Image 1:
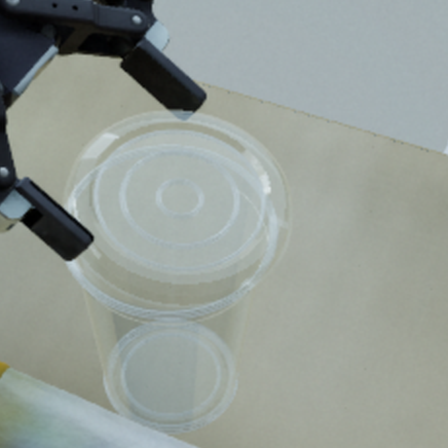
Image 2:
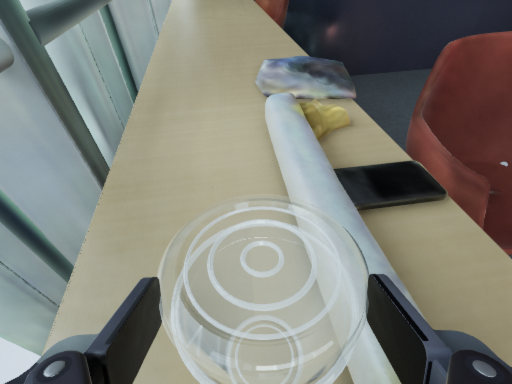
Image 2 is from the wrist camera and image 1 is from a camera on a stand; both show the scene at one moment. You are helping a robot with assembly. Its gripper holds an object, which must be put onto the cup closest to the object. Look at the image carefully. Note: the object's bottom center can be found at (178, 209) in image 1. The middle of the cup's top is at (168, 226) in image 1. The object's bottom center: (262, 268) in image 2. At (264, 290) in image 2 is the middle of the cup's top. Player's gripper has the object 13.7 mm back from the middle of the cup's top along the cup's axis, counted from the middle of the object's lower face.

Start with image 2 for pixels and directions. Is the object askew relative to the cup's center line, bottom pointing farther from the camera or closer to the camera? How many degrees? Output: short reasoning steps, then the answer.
Bottom at (262, 268)
10 mm back along its center line: (262, 255)
If it were straight, that would be at (262, 257)
The difference has a component of 2.1 px farther from the camera
At about 1.9 px/mm, that's 2.1 / 1.9 = 1.1 mm
Its upper end leans asin(1.1 / 10) = 6° that way, so its bottom points closer to the camera
Final answer: closer, 6°
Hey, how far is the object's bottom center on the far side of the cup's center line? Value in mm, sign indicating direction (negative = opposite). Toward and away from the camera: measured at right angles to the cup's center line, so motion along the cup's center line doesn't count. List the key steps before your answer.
Image 2: bottom at (262, 268), cup at (264, 290)
Image 1: bottom at (178, 209), cup at (168, 226)
Let g be the gap along the axis, d the offset away from image 2's camera, and s the offset to the right in image 2
s ≈ -0.8 mm
In image 2 it looks 9.9 mm out along the axis: 0.43 g + 0.9 d + 0.01 s = 9.9
In image 1 it looks 6.9 mm out along the axis: 0.61 g - 0.43 d - 0.66 s = 6.9
Solving: g = 13.6 mm, d = 4.5 mm
Final answer: 4.5
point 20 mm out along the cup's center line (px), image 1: (168, 197)
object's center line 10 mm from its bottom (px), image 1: (180, 195)
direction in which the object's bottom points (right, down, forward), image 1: [-0.11, 0.58, 0.80]
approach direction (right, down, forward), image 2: [0.02, 0.72, 0.70]
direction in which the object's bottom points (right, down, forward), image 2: [0.02, 0.79, 0.61]
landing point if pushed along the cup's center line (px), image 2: (262, 282)
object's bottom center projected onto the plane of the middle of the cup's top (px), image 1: (178, 229)
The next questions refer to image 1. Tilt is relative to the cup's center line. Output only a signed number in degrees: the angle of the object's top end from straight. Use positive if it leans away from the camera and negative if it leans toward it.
-3
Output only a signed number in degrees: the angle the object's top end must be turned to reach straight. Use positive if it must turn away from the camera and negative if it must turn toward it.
3
